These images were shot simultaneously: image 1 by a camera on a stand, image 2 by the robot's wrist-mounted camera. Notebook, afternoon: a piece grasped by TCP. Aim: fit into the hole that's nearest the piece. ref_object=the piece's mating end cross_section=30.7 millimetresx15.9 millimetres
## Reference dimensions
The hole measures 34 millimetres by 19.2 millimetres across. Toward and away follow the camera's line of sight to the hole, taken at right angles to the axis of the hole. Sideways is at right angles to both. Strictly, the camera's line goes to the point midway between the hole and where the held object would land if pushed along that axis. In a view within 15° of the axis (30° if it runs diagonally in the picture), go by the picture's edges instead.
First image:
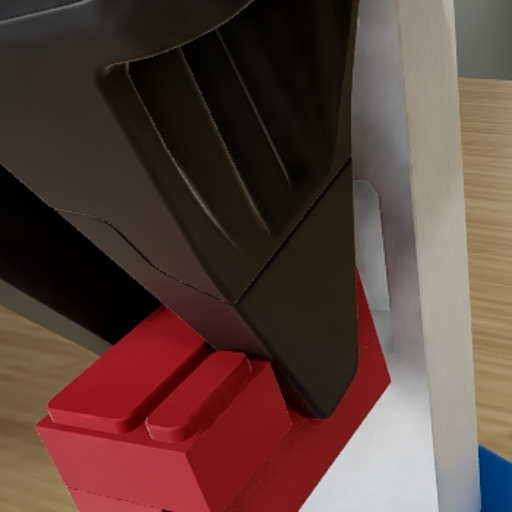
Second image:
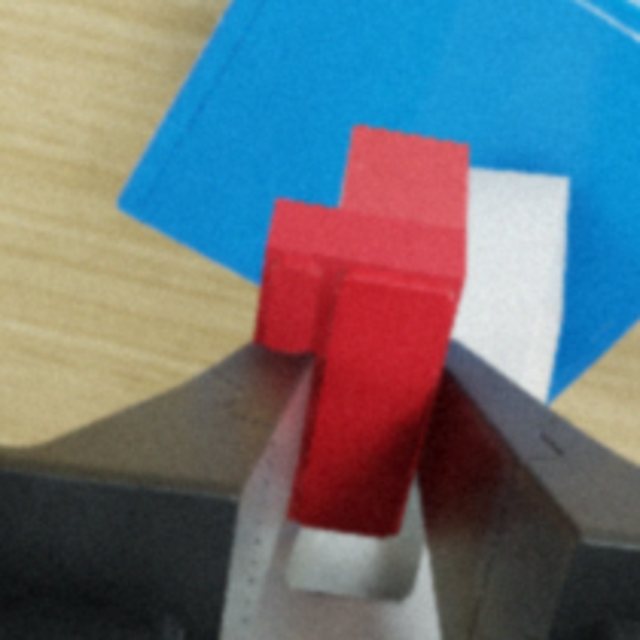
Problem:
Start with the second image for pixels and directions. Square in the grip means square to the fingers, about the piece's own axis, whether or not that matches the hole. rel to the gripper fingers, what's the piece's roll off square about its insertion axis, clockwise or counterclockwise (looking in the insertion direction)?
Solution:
clockwise

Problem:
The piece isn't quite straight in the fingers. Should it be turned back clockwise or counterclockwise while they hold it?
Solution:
It should be turned back counterclockwise, 2 degrees.

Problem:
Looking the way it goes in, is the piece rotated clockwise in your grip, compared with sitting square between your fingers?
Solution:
Yes

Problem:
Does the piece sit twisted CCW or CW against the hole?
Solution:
It sits twisted 9° CCW.

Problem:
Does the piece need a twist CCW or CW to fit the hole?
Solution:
It needs a 9° twist CW.

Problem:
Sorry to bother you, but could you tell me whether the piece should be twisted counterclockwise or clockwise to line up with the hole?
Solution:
Clockwise

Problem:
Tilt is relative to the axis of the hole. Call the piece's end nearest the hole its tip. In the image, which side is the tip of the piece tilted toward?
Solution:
Left

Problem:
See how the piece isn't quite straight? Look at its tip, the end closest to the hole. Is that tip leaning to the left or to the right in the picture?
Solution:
Left

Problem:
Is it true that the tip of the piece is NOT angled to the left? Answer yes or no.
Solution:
no

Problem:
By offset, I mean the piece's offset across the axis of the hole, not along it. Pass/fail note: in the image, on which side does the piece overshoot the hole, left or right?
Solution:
Left
